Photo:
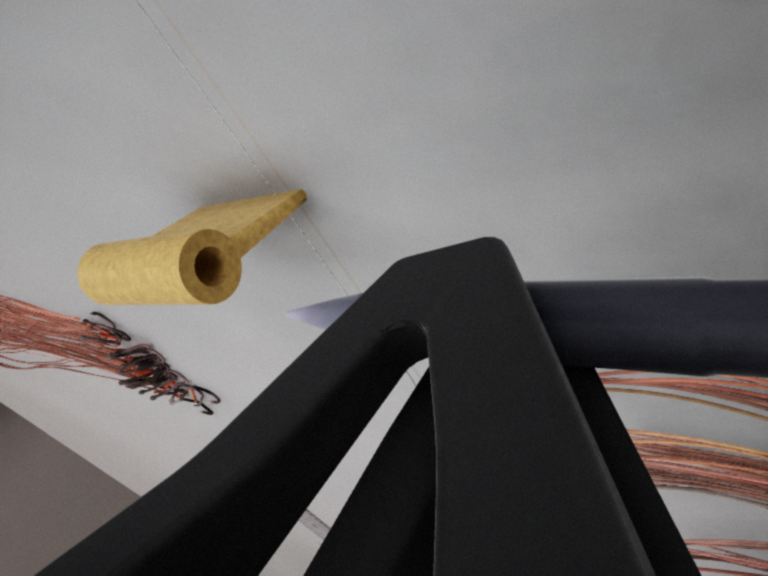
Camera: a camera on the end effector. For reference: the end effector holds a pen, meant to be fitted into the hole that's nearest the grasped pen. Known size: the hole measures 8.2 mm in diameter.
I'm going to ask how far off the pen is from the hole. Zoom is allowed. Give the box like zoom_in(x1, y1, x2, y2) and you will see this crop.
zoom_in(10, 110, 360, 460)
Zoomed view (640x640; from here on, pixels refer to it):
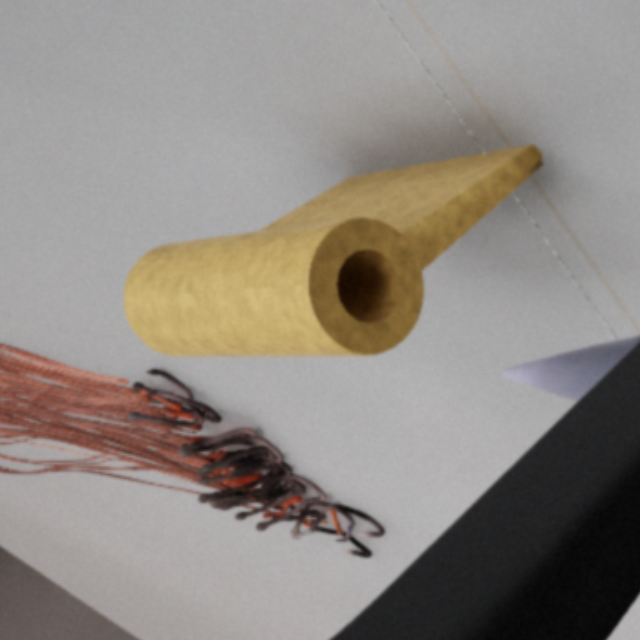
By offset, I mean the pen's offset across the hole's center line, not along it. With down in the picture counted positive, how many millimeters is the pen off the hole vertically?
9 mm
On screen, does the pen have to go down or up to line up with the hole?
Up
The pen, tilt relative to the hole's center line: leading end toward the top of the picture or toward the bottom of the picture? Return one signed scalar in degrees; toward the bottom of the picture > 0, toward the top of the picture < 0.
-1
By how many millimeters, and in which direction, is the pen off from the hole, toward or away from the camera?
9 mm toward the camera
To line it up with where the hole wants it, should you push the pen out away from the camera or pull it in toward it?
Push out
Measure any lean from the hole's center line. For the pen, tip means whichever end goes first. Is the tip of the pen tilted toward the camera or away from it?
away
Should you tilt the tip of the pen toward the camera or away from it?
toward
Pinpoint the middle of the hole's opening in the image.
(369, 286)
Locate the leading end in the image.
(506, 373)
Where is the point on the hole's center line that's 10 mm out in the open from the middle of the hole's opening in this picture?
(426, 282)
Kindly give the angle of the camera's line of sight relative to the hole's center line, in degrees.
36°
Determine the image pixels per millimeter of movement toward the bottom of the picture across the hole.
8.9
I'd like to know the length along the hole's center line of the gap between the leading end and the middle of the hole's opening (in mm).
31 mm
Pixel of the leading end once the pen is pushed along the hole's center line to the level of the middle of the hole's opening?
(301, 371)
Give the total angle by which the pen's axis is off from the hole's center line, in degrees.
5°
